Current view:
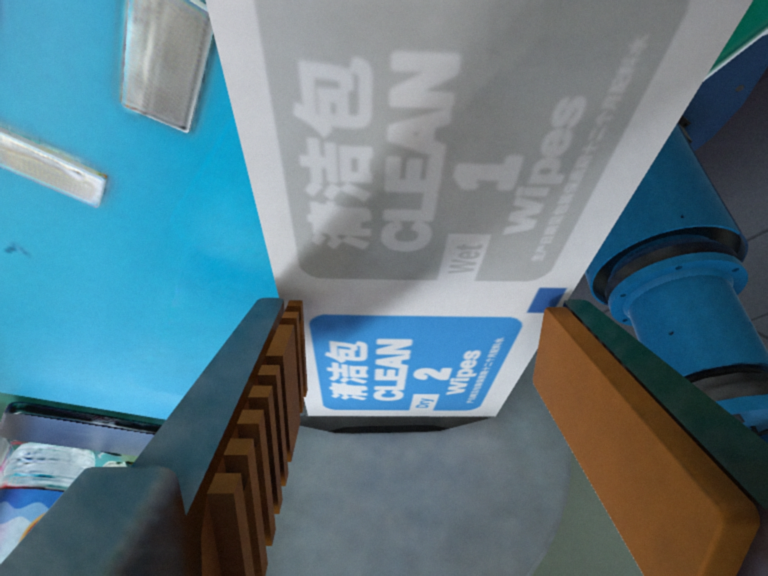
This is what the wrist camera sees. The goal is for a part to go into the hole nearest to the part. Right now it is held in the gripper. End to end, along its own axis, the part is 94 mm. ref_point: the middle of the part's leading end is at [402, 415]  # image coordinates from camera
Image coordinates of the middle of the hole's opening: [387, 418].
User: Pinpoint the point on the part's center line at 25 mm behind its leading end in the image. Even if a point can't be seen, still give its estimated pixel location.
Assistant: [411, 366]
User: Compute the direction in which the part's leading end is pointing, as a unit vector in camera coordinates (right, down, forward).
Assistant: [-0.04, 0.61, 0.79]
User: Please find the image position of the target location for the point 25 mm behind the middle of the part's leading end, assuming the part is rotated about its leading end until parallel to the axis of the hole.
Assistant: [402, 372]
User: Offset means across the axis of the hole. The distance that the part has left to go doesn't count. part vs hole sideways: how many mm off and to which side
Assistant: 3.7 mm, right
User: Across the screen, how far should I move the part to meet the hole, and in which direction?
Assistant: 3.7 mm to the left
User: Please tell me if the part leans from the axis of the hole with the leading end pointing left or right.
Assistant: Left
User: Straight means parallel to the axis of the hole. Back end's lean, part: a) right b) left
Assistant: a
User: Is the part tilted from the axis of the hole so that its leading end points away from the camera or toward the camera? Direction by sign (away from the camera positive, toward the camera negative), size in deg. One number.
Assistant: -3
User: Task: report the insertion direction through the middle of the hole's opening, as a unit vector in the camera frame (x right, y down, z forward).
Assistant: [0.03, 0.56, 0.82]
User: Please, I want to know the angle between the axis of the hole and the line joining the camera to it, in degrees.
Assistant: 18
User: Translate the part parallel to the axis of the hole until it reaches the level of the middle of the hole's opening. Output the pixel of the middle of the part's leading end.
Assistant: [402, 418]
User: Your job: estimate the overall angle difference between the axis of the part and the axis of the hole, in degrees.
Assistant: 5
